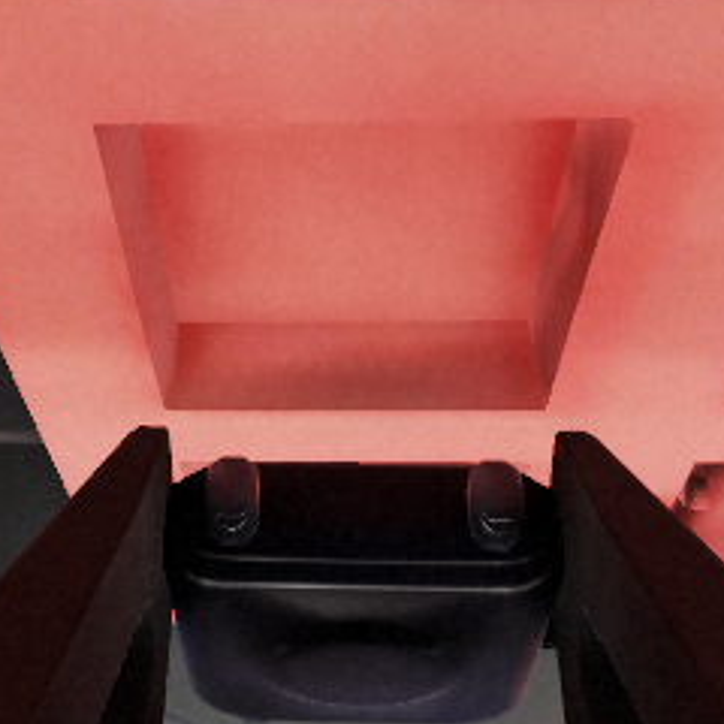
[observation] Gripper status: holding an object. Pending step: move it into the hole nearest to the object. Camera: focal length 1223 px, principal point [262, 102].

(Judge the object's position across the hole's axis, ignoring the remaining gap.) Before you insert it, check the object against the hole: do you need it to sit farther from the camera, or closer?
Closer

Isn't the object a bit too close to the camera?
No

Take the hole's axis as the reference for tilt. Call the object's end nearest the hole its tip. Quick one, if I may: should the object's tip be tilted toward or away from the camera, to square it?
Toward

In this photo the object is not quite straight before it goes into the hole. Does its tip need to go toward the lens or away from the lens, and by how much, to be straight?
Toward the lens, 6°

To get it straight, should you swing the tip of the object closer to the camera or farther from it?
closer
